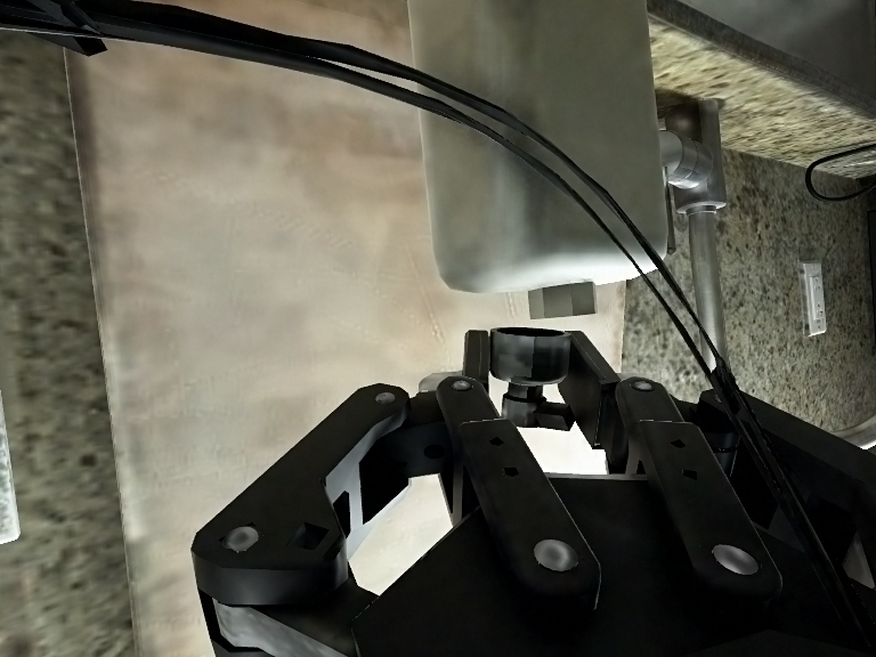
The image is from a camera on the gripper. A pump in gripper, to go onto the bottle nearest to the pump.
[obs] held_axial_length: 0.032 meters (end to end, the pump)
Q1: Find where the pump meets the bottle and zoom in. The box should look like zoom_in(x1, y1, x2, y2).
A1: zoom_in(400, 250, 620, 470)
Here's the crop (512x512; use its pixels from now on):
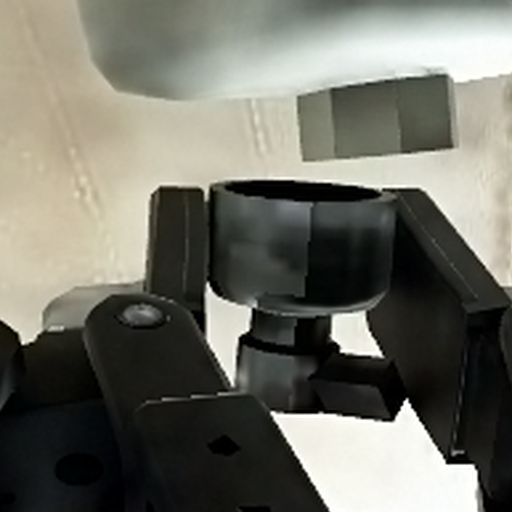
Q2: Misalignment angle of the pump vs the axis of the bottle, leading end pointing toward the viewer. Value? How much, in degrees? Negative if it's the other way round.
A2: 6
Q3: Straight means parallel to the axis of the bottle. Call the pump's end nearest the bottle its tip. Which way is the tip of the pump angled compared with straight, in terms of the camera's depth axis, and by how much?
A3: Toward the camera, 6°
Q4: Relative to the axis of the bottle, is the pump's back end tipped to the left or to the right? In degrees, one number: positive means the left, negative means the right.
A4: 10
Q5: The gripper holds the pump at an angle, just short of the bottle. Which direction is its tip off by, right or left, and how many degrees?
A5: Right, 10 degrees
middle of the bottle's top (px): [380, 154]
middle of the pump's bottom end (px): [301, 186]
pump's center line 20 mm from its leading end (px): [290, 327]
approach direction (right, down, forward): [-0.09, -1.00, -0.02]
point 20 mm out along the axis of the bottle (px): [394, 311]
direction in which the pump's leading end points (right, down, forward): [0.05, -0.99, -0.15]
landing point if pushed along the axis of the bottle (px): [299, 161]
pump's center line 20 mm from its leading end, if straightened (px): [315, 331]
